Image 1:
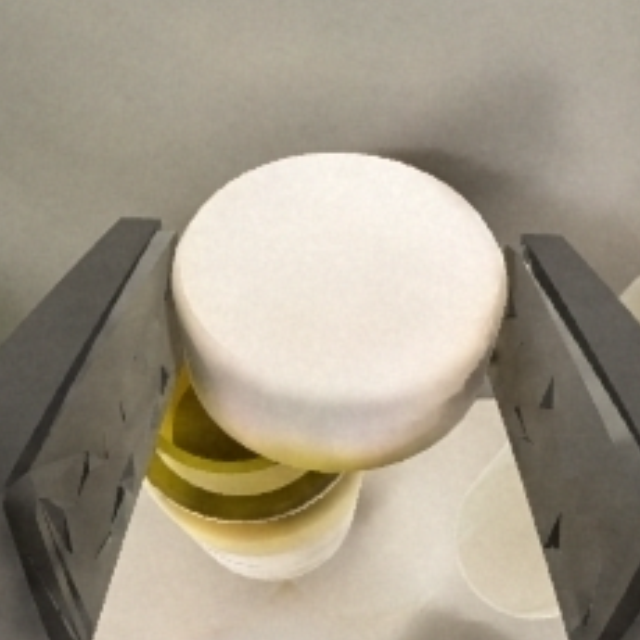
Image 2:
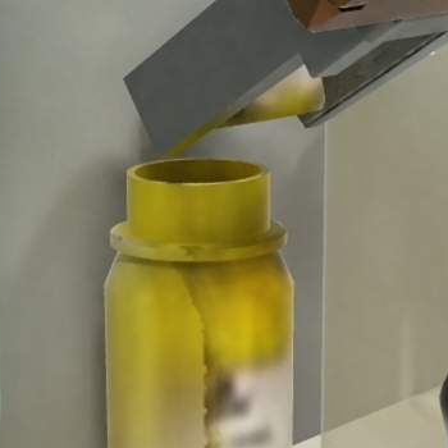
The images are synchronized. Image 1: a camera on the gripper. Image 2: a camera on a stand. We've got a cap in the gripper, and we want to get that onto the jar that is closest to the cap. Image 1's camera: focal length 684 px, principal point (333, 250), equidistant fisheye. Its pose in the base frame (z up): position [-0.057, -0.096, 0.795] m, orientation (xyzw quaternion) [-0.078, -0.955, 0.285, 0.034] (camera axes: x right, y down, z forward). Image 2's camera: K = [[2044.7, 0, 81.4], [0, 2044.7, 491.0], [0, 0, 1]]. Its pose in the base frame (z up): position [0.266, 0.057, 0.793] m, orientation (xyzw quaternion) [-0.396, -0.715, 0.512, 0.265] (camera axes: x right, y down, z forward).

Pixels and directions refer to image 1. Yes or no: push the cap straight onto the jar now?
No. Tilt the cap's back end 11° towards the camera, pivoting on its leading end. Shift the cap 11.7 mm left and 2.1 mm away from the camera. Then push it straight on.
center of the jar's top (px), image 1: (232, 365)
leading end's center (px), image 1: (336, 343)
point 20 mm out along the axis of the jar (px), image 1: (208, 275)
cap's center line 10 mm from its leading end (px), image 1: (339, 279)
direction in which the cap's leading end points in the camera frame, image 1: [-0.03, 0.70, 0.71]
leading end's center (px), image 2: (241, 121)
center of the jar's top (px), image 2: (197, 170)
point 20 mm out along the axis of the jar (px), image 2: (197, 59)
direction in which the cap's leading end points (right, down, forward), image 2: [0.16, 0.97, 0.20]
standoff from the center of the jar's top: 7.3 mm
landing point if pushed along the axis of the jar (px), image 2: (241, 161)
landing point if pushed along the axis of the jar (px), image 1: (335, 370)
